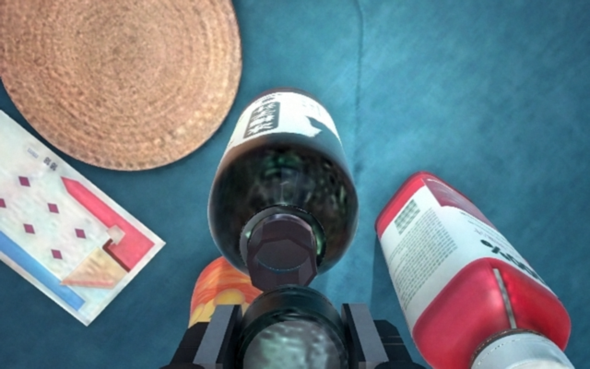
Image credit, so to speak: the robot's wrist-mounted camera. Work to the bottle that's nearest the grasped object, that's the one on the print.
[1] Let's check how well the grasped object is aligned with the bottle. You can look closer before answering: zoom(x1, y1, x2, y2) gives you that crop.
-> zoom(180, 129, 420, 369)
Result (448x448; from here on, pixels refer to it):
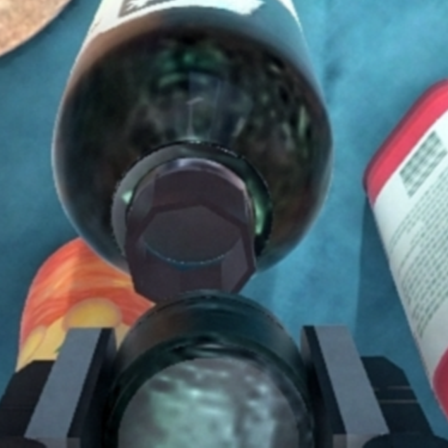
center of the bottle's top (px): (190, 258)
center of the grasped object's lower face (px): (208, 381)
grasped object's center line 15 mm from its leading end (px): (208, 430)
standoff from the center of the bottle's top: 31 mm
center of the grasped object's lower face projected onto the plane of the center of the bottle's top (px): (207, 280)
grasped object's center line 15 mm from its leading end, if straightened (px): (208, 445)
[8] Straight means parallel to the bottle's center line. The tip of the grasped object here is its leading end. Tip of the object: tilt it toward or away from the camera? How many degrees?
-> Toward, 9.2°
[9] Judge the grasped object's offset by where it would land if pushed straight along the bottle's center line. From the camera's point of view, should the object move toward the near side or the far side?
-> Toward the near side.
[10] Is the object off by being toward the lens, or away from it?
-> Away from the lens, 4 mm.
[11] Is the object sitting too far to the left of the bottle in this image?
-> No
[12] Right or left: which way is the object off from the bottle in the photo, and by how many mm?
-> Right, 3 mm
